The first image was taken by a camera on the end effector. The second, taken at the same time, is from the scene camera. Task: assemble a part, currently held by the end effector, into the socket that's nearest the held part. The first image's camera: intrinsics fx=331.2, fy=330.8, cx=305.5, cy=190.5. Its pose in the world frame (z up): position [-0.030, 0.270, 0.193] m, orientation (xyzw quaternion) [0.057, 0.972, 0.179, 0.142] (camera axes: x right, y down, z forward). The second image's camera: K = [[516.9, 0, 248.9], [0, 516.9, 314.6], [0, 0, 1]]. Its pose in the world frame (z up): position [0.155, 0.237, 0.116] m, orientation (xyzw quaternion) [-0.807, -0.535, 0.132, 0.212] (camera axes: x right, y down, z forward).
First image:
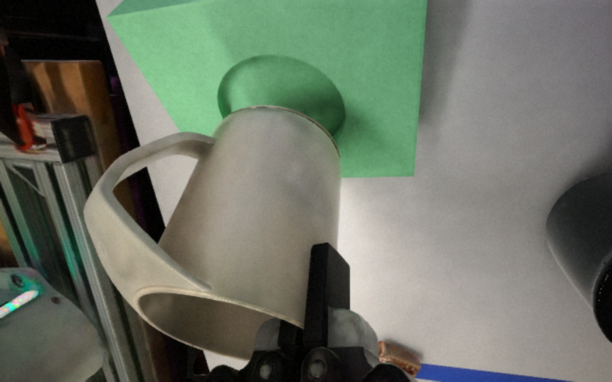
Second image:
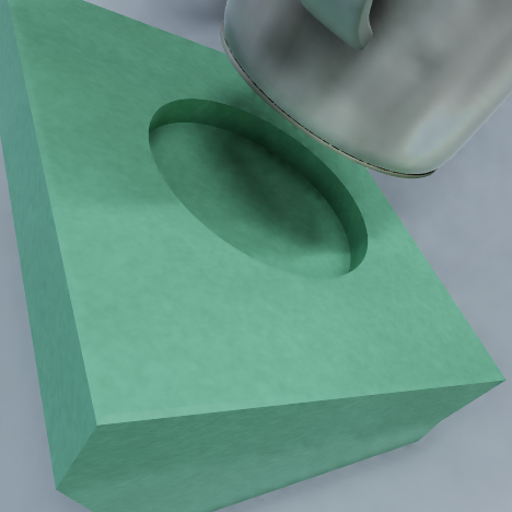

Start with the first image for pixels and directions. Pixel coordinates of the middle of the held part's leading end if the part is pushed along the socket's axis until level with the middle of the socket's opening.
(286, 120)
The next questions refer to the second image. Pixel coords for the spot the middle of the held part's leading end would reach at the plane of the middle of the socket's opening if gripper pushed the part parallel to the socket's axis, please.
(276, 179)
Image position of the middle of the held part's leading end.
(335, 93)
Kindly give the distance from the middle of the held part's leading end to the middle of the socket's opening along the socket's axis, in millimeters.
33.7 mm
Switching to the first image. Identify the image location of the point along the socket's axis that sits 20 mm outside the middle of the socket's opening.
(275, 135)
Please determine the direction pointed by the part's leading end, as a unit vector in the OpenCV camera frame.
[0.13, -0.77, 0.63]
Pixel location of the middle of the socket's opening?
(281, 114)
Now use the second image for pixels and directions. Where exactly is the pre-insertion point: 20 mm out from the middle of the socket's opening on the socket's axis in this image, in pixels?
(300, 132)
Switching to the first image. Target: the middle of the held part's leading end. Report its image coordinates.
(276, 157)
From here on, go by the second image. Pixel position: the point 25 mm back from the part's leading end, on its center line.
(387, 10)
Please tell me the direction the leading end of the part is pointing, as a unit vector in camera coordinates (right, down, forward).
[-0.45, 0.60, 0.66]
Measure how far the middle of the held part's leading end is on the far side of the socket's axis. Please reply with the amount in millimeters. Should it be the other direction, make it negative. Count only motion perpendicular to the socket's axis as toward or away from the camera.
5.1
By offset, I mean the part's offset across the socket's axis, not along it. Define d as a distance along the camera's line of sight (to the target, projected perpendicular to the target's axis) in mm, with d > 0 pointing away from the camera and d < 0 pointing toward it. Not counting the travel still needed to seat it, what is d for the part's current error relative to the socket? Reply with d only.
5.1
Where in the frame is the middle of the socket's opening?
(267, 181)
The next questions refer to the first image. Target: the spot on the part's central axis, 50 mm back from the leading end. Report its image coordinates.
(258, 227)
